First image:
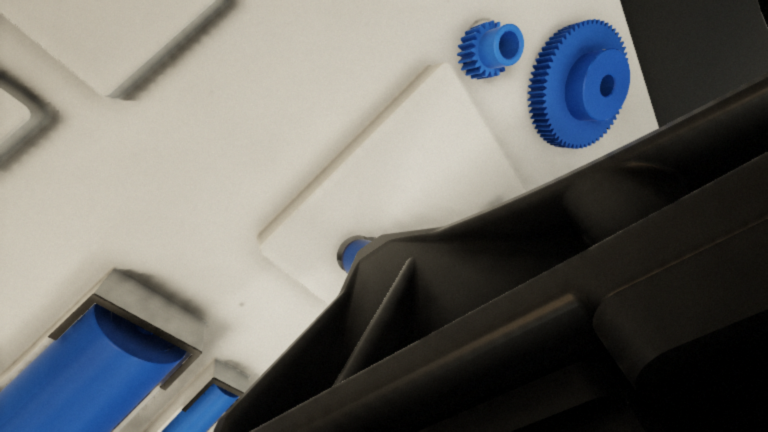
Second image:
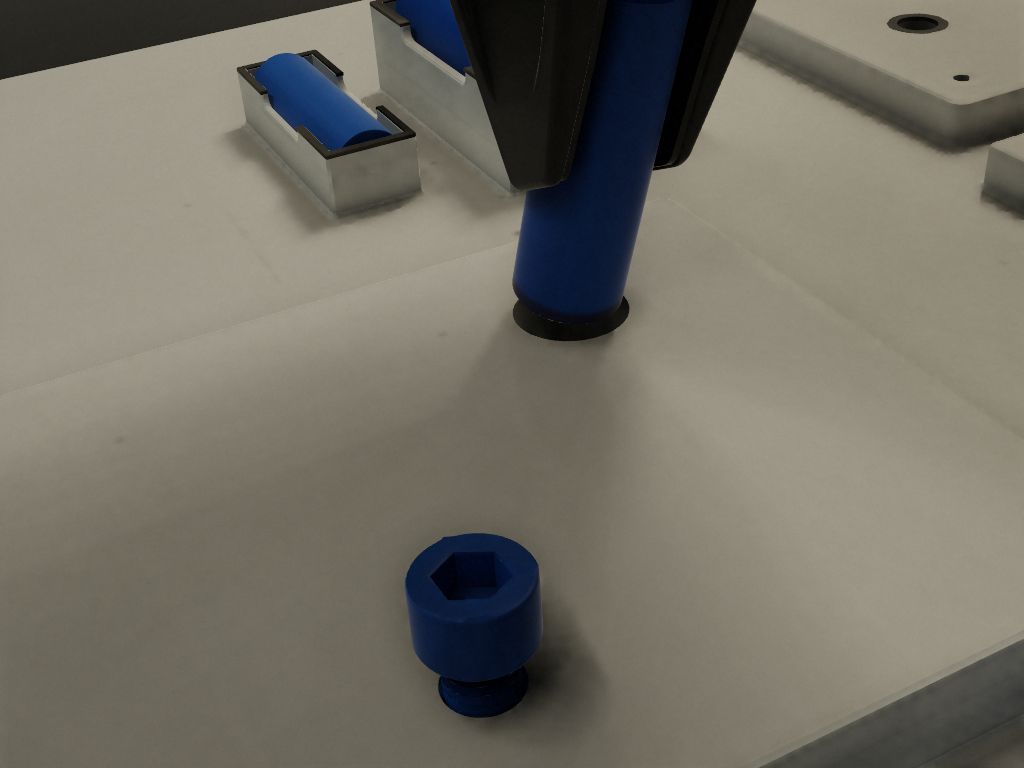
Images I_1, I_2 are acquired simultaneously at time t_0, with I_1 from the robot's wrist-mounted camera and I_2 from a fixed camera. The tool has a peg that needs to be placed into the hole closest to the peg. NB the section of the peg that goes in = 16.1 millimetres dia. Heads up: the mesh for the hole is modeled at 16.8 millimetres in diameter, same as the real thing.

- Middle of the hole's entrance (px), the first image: (356, 254)
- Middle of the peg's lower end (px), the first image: (359, 258)
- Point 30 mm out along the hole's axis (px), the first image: (384, 285)
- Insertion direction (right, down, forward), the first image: [-0.39, -0.26, 0.88]
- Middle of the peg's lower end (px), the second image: (566, 290)
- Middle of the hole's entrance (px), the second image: (570, 309)
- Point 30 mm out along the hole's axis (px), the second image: (562, 116)
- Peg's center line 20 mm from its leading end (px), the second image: (590, 175)
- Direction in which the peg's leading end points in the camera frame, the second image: [-0.13, 0.72, 0.68]
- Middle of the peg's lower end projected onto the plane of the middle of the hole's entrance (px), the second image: (567, 309)
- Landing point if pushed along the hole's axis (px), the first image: (356, 255)

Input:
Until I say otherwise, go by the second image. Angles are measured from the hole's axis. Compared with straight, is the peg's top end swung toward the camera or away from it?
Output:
The top end is swung toward the camera.

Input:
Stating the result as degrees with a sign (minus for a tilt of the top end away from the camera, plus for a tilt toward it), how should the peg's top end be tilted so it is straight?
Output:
-9°

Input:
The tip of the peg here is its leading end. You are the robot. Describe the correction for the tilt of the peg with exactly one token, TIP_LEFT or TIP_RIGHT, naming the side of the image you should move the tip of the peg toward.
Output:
TIP_RIGHT

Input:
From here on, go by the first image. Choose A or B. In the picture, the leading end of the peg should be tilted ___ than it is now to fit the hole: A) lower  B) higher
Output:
B

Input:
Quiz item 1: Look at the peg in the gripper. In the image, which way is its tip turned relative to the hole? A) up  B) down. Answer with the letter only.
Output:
B
